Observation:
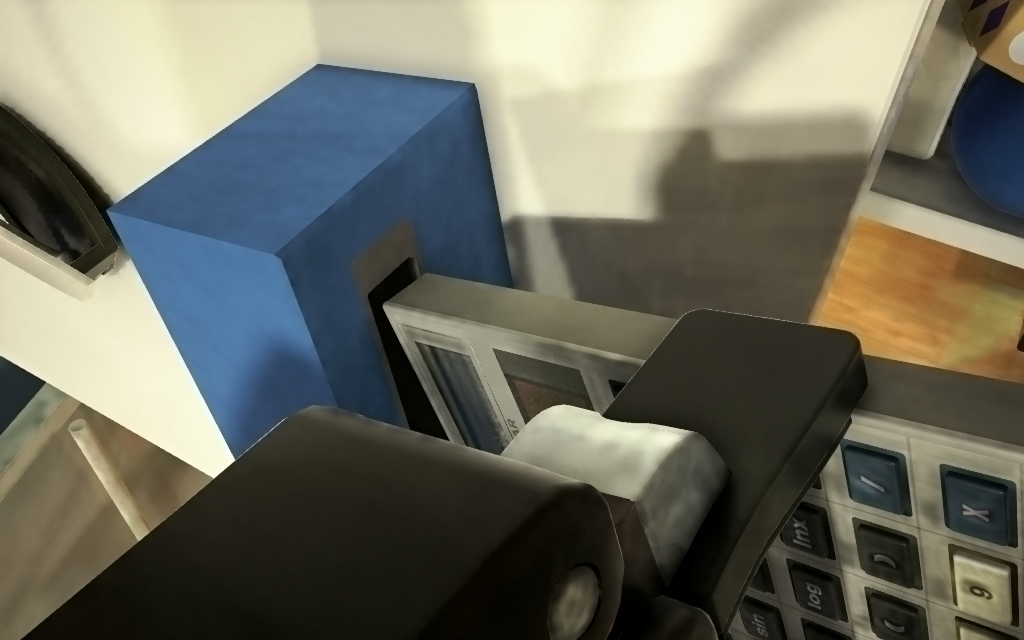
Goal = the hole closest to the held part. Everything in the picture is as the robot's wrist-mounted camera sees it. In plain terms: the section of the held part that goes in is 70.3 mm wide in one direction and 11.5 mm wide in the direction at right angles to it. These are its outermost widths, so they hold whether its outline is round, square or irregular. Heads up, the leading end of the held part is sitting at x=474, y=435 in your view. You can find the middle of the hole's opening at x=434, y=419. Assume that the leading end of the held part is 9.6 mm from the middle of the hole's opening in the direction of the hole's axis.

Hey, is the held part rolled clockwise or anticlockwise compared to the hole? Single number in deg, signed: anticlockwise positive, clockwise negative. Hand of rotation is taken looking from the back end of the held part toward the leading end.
1.6
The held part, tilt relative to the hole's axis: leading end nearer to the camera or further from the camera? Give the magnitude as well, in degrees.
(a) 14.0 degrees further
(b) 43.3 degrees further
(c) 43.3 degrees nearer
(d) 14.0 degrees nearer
a
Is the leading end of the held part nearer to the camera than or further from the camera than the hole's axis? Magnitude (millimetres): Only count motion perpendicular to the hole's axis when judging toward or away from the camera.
0 mm
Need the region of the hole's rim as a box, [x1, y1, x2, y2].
[366, 249, 483, 556]
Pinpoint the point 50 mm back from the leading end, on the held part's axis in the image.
x=707, y=516
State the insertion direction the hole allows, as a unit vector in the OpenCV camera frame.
[-0.85, -0.23, 0.47]
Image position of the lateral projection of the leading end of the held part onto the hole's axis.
x=475, y=434
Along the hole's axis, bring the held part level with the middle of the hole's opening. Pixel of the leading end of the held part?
x=433, y=421
